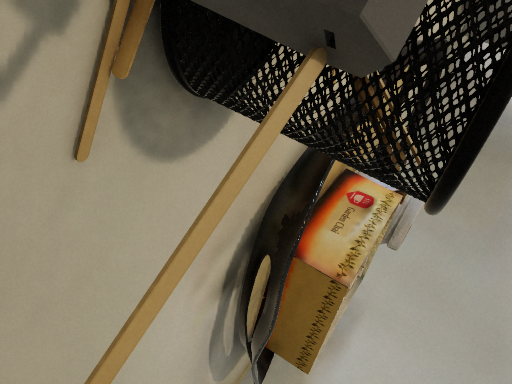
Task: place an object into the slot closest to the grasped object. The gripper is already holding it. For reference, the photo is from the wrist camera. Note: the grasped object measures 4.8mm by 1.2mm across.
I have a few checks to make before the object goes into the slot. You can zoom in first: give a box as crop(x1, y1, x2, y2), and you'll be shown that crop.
crop(200, 0, 390, 190)
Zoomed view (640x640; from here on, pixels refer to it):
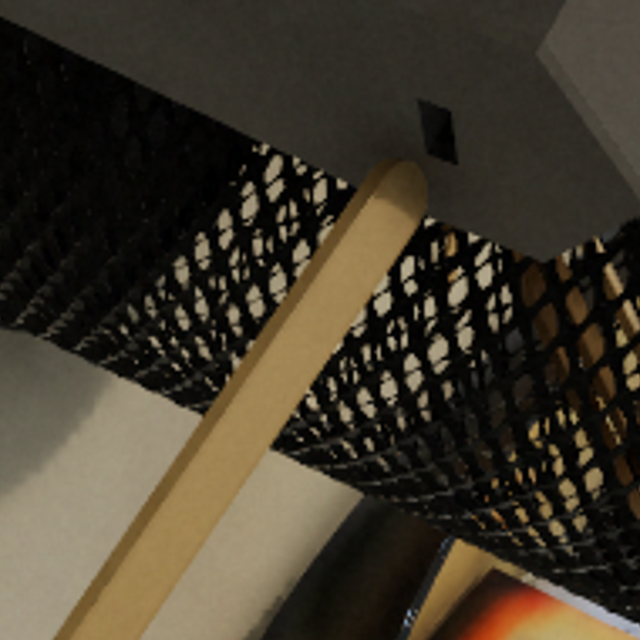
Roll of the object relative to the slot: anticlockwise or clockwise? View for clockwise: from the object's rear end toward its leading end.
Anticlockwise
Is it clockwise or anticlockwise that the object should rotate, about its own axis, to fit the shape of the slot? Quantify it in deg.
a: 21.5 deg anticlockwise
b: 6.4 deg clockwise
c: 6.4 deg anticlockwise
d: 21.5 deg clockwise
d
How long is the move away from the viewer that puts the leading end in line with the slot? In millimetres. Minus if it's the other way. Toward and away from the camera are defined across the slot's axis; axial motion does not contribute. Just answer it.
-5.1
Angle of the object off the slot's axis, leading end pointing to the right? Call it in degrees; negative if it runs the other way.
4.6
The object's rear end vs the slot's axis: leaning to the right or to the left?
Left
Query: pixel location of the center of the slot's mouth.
(438, 133)
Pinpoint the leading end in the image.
(415, 169)
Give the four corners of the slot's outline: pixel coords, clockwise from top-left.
(416, 97), (450, 110), (458, 166), (426, 154)
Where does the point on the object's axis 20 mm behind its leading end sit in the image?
(221, 454)
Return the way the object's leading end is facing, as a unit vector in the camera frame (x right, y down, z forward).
[0.56, -0.83, 0.06]
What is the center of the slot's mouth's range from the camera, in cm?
8.6 cm
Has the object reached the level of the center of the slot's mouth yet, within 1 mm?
Yes
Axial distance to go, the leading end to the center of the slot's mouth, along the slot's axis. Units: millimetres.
0.1 mm
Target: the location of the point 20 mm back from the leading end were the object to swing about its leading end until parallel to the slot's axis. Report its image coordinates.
(246, 468)
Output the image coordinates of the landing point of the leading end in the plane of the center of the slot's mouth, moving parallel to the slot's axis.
(416, 166)
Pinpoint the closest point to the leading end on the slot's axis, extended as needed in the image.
(436, 135)
